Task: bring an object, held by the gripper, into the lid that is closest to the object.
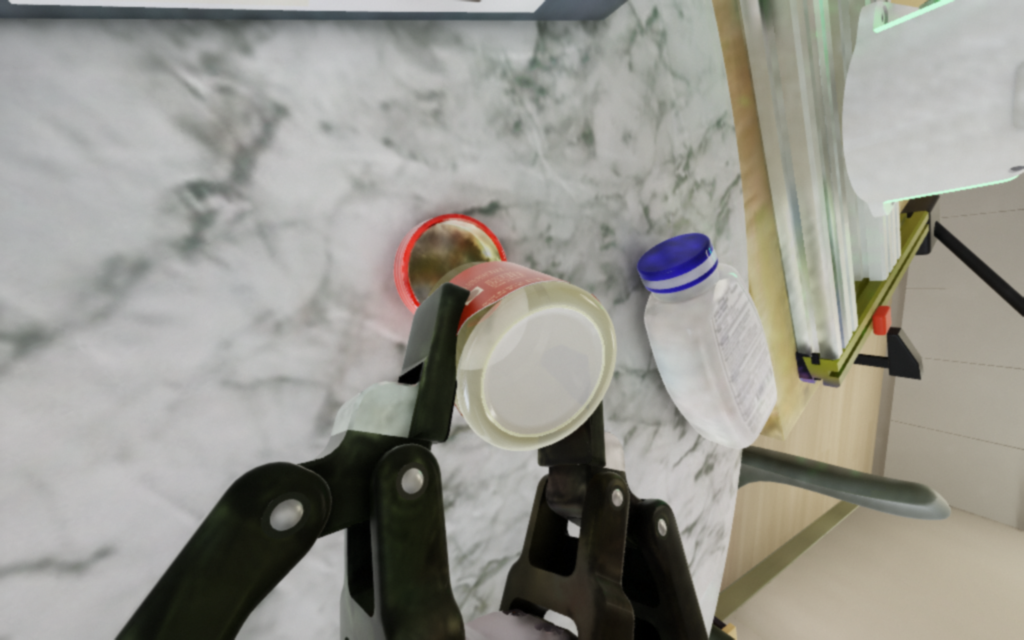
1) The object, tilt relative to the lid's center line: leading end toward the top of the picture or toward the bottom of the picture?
Up

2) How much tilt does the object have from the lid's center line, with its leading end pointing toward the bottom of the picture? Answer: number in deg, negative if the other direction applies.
-12

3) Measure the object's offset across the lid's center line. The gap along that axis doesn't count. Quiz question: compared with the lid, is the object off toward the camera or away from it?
Away from it

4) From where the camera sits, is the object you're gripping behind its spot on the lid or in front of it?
Behind

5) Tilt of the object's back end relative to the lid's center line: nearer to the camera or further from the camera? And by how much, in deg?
Nearer, 6°

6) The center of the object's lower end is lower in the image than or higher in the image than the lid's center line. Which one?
Lower
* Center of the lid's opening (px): (460, 272)
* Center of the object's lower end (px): (478, 317)
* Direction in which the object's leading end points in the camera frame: [-0.43, -0.29, 0.86]
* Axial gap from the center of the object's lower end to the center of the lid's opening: 13.5 mm
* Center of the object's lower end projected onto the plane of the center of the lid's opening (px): (462, 315)
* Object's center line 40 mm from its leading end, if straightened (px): (548, 329)
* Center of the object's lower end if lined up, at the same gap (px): (476, 270)
